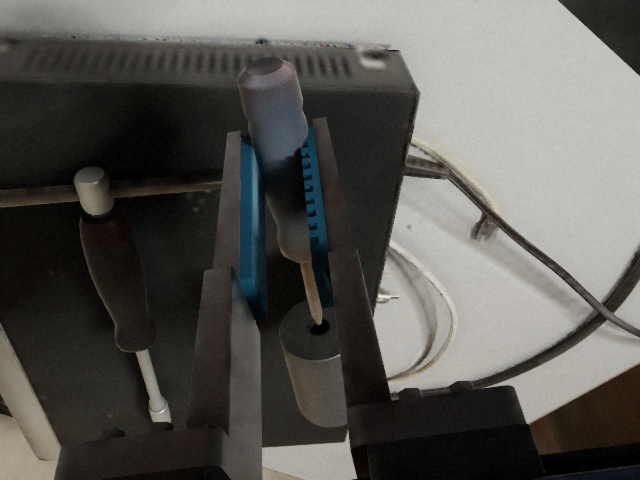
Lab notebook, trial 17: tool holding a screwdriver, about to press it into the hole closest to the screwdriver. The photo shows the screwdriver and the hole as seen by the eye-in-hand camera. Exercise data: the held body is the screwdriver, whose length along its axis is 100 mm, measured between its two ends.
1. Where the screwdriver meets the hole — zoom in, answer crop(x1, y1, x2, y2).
crop(270, 250, 370, 350)
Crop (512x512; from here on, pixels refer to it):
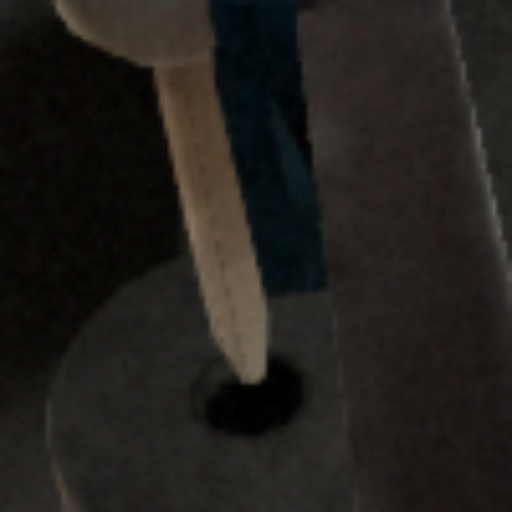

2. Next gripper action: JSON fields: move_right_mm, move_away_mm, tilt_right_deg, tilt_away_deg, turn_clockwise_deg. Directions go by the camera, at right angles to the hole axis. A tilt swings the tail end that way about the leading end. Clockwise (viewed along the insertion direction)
{"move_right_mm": -0.3, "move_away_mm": 2.3, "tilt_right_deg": 1, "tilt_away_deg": 1, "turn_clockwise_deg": 0}
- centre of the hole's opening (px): (250,394)
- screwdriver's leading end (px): (251,376)
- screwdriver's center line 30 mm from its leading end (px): (187,86)
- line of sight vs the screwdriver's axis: 38 degrees

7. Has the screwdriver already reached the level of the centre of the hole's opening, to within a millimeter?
no
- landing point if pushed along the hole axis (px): (259,417)
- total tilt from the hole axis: 2 degrees
